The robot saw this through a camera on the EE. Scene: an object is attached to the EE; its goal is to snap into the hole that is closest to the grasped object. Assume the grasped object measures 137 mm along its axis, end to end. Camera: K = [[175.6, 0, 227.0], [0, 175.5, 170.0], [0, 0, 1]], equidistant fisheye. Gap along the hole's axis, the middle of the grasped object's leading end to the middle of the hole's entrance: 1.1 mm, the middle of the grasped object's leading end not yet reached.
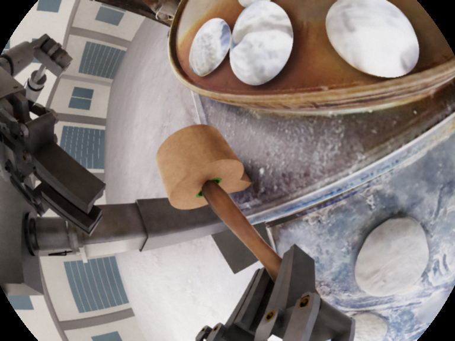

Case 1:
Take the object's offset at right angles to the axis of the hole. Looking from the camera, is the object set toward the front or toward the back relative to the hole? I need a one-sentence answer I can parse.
It is set toward the front.
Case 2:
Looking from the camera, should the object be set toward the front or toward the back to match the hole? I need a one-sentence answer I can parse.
It should be set toward the back.
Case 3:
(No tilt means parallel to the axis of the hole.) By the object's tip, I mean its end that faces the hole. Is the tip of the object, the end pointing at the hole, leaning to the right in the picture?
No
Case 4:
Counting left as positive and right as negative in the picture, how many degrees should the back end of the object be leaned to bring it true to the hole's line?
10.3°
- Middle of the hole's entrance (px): (208, 188)
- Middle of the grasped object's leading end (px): (204, 183)
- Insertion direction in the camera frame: [-0.47, -0.75, 0.46]
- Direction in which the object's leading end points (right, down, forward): [-0.63, -0.68, 0.38]
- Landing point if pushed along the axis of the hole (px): (204, 182)
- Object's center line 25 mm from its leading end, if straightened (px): (217, 207)
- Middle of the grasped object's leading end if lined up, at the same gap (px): (209, 189)
